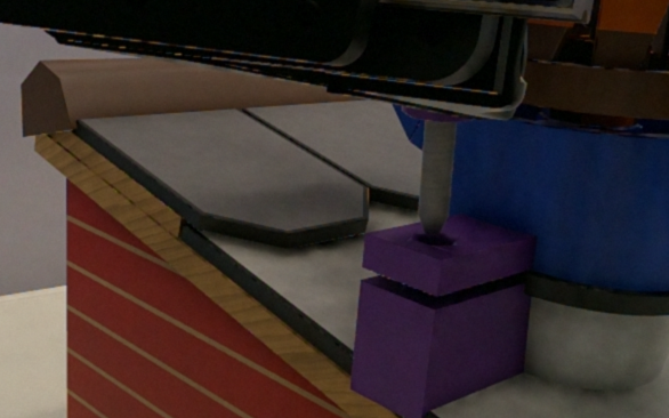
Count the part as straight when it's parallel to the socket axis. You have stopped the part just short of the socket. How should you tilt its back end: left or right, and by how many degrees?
Right, 2°
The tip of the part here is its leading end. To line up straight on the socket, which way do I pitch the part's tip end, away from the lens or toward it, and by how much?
Toward the lens, 4°
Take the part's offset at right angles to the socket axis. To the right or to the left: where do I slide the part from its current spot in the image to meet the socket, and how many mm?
To the right, 0.6 mm
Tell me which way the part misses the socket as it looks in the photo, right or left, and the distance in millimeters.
Left, 0.6 millimeters
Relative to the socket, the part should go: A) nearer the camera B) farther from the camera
B
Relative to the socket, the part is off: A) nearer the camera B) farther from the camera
A
